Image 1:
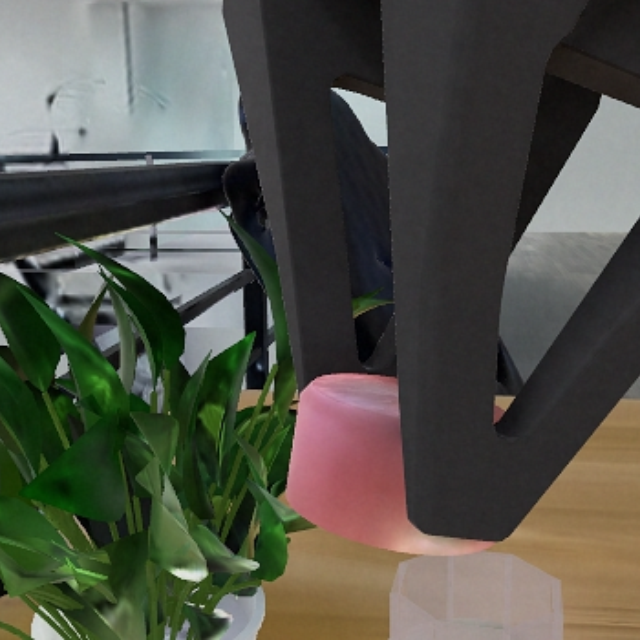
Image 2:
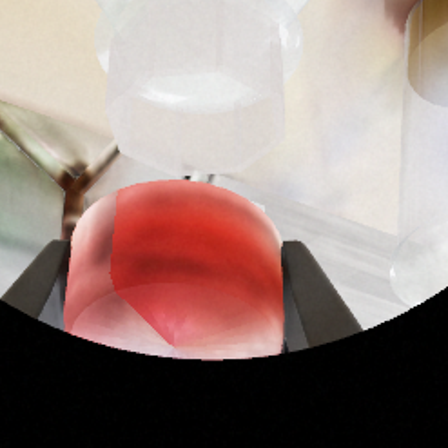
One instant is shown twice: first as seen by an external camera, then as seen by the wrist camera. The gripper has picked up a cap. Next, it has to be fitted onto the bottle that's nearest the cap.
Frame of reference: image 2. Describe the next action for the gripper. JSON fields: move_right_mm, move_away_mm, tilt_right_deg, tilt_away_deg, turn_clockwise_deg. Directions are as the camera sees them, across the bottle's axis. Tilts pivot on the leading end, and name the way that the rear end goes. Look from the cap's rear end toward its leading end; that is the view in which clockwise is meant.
{"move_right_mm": 2.3, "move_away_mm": -13.5, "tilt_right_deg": 0, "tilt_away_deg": 10, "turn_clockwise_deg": 0}
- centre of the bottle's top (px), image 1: [475, 586]
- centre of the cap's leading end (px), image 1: [391, 508]
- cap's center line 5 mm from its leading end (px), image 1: [397, 476]
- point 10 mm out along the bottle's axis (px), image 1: [477, 526]
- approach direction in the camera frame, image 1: [0.02, 0.98, 0.18]
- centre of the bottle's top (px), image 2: [195, 125]
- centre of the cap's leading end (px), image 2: [177, 254]
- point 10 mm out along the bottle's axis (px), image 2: [194, 182]
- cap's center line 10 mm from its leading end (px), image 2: [175, 307]
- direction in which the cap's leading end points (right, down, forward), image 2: [0.03, -0.79, 0.61]
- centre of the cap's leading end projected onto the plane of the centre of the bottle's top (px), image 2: [179, 177]
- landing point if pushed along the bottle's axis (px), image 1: [391, 596]
